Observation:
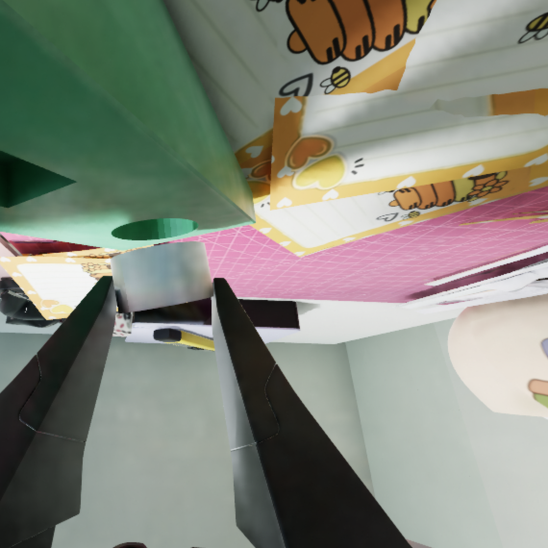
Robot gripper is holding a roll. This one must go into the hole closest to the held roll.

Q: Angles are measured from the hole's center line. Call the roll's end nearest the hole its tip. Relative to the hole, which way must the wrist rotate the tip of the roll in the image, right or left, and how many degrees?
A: Right, 4.4 degrees
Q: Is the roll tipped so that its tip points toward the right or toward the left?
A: Its tip points toward the left.
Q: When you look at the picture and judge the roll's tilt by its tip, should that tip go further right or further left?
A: The tip should go further right.
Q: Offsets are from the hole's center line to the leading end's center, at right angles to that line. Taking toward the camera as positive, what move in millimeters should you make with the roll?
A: -10.9 mm
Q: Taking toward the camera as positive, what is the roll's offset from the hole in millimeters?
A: 10.9 mm
